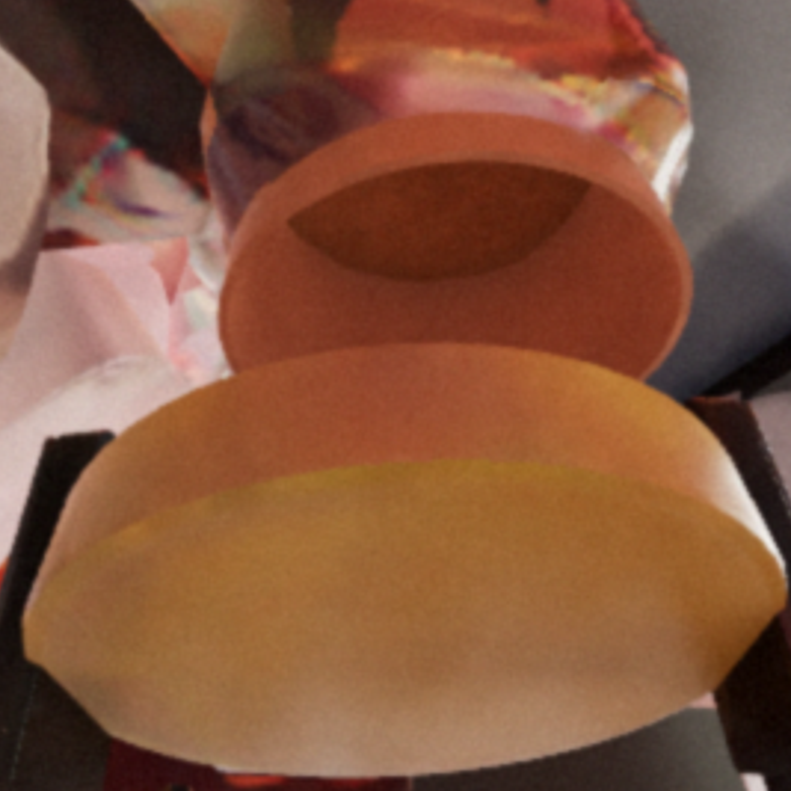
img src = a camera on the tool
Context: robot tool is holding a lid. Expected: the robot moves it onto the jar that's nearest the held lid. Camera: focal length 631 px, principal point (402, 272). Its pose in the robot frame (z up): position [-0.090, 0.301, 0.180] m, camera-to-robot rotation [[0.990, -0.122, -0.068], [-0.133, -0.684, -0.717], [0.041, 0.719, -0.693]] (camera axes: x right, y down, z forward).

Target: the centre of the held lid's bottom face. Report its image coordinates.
(407, 571)

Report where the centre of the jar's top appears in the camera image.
(453, 342)

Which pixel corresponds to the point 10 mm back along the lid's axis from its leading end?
(412, 661)

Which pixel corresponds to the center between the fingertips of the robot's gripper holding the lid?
(399, 389)

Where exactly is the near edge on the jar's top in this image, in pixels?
(448, 150)

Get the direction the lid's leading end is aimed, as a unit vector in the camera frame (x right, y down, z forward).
[-0.05, -0.63, 0.78]

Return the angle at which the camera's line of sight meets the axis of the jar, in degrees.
52.7

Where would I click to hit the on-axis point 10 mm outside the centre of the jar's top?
(460, 395)

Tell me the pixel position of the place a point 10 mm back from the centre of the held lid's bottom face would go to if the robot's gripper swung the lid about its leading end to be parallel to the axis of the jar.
(411, 664)

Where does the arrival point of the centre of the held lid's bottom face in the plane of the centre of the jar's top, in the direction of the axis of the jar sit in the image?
(397, 345)

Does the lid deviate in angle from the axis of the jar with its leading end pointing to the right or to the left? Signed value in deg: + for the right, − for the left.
-1.3

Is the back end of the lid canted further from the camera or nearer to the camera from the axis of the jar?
nearer

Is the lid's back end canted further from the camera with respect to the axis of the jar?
no

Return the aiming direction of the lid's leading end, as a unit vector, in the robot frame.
[-0.03, -0.12, -0.99]

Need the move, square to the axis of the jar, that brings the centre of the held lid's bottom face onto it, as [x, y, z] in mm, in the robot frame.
[9.0, -0.8, 0.0]

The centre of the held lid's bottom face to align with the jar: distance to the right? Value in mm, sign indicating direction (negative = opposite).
9.1

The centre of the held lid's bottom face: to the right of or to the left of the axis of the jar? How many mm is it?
9.1 mm left

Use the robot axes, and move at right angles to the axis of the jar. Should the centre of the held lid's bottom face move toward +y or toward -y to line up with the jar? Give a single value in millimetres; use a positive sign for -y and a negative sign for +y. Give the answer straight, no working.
0.8
